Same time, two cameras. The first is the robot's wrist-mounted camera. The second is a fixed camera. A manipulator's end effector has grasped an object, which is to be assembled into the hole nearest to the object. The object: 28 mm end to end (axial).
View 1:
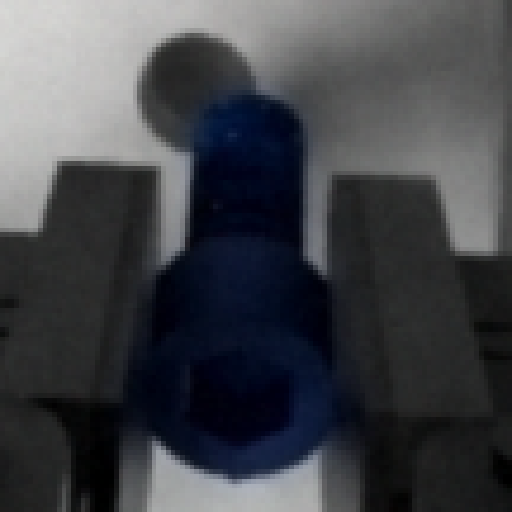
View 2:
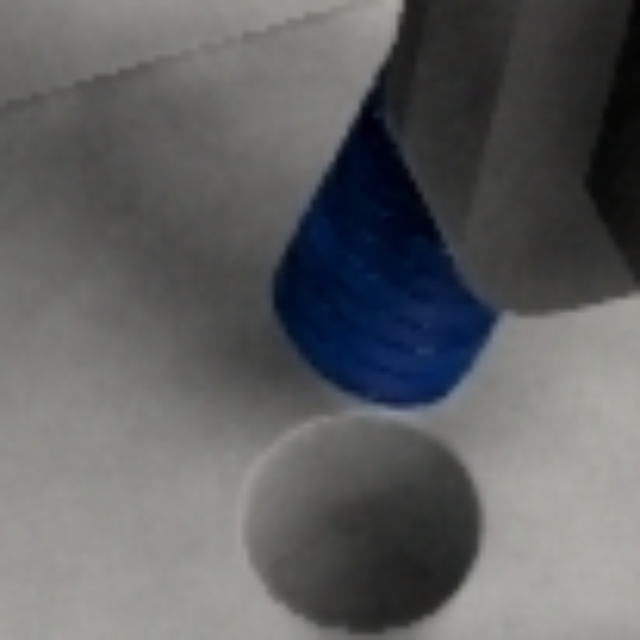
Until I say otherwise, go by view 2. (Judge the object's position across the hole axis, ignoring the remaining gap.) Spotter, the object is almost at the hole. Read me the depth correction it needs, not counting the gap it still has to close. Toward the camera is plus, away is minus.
+4.7 mm
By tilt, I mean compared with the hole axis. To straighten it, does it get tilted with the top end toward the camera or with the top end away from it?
Top toward
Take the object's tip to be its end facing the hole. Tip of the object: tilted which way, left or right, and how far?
18° to the left
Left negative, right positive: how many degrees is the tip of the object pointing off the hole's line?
-18°
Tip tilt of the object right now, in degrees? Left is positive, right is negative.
+18°
